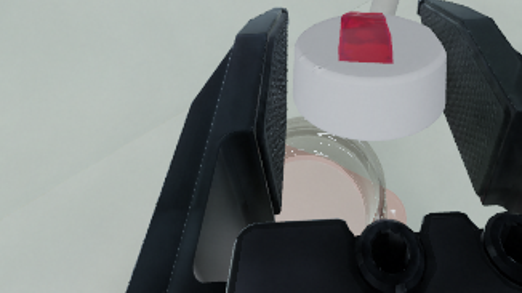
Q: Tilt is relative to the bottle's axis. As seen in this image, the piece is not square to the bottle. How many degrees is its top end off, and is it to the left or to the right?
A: 12.2 degrees, to the left

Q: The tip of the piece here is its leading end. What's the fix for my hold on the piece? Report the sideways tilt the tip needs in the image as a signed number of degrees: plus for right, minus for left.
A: -12.2°

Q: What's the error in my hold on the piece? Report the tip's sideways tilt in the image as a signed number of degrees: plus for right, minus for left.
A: 12.2°

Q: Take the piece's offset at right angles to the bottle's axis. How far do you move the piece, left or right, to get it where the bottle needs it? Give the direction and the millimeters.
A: 8 mm left

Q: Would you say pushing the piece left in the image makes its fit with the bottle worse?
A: No

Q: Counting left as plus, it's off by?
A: -8 mm

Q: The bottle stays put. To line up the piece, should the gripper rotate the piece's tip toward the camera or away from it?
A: Rotate the tip 14.7° away from the camera.

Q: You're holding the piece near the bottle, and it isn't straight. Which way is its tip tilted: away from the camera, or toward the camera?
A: toward

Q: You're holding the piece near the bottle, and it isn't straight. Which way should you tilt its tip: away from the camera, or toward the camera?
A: away

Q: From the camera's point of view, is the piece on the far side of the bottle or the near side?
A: The far side
